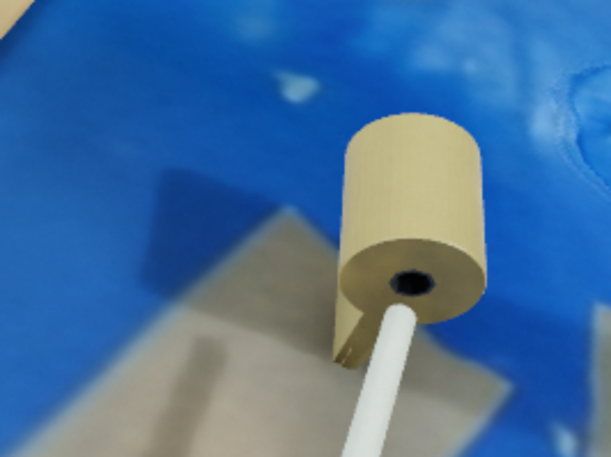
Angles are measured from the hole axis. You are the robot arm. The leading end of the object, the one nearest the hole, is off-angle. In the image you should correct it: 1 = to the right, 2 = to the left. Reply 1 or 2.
2

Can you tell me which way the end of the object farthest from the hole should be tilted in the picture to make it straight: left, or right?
Right

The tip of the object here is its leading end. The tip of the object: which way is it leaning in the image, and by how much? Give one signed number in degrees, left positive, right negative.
-12°

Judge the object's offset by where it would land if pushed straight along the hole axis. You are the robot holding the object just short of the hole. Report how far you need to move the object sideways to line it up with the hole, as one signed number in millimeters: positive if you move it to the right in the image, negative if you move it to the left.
+2.1 mm

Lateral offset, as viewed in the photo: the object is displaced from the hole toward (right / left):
Left

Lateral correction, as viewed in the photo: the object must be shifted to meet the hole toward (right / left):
Right

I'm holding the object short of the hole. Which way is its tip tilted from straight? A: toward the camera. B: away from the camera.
B
